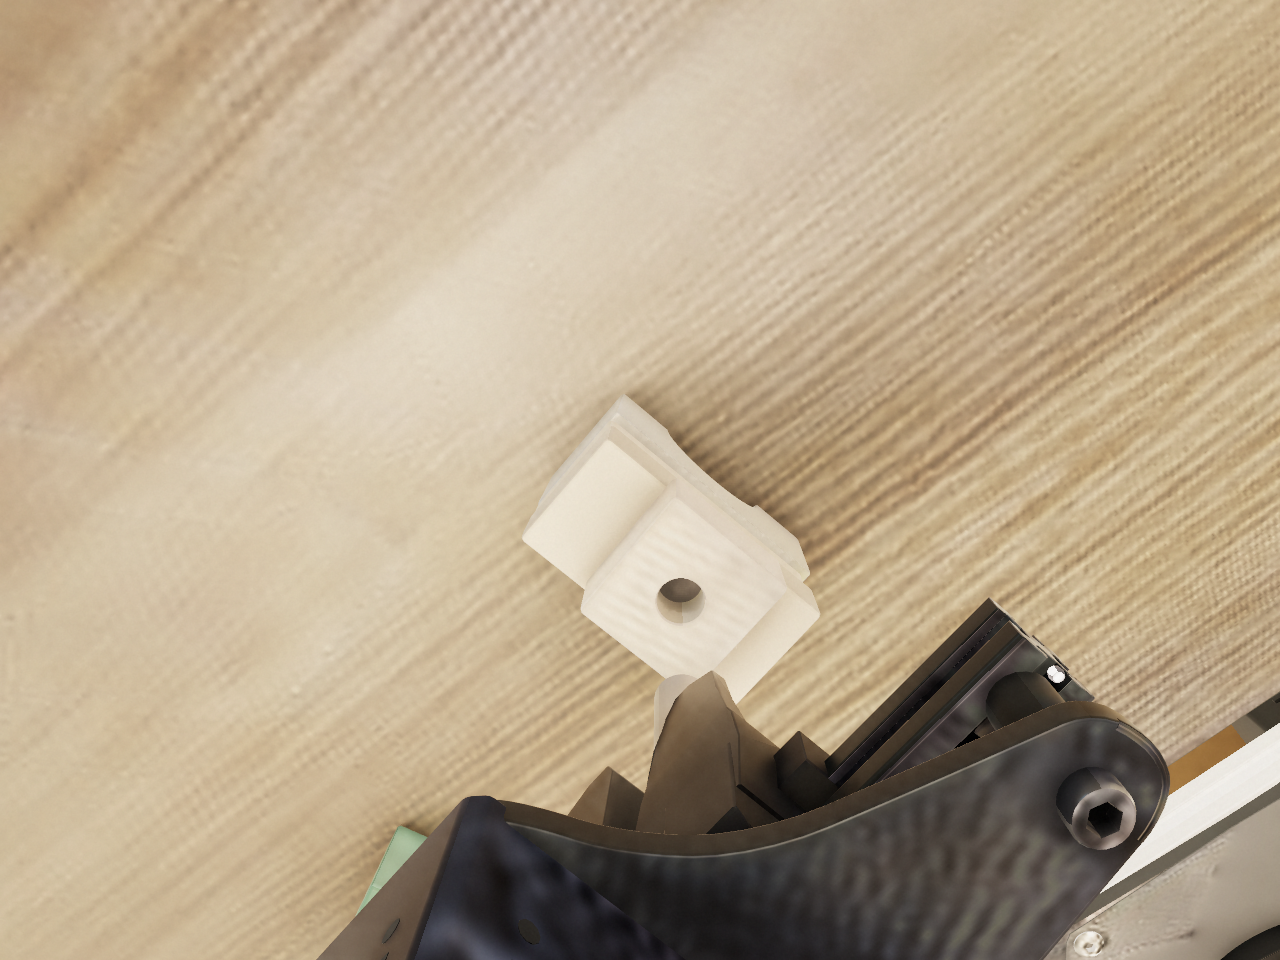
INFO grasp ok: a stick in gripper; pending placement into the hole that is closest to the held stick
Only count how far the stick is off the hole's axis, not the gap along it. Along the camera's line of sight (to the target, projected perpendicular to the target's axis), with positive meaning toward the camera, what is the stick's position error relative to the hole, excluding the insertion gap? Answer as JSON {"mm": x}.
{"mm": -5}

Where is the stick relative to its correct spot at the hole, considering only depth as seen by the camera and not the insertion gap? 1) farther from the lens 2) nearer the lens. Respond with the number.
1

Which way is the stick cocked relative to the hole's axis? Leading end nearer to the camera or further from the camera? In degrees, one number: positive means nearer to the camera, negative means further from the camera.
0
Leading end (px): (681, 698)
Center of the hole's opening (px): (680, 602)
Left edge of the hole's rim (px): (656, 602)
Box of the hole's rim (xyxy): [656, 579, 705, 625]
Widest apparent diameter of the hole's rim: 49 px
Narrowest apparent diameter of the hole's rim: 46 px
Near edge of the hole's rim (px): (680, 579)
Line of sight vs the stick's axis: 26°
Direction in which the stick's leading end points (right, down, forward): [0.02, -0.24, 0.97]
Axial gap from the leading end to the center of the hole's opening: 33 mm
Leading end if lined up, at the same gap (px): (682, 673)
